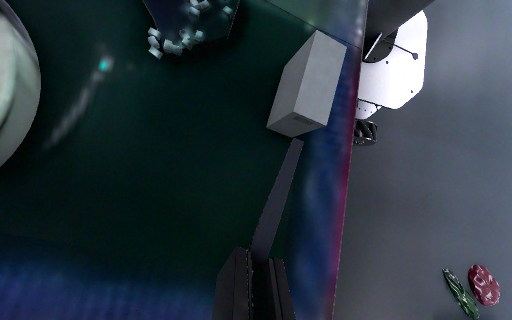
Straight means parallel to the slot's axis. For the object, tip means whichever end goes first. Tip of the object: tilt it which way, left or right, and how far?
4° to the left
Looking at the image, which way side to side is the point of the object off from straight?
Right
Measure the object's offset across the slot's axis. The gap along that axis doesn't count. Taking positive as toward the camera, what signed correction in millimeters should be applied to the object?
+3.4 mm
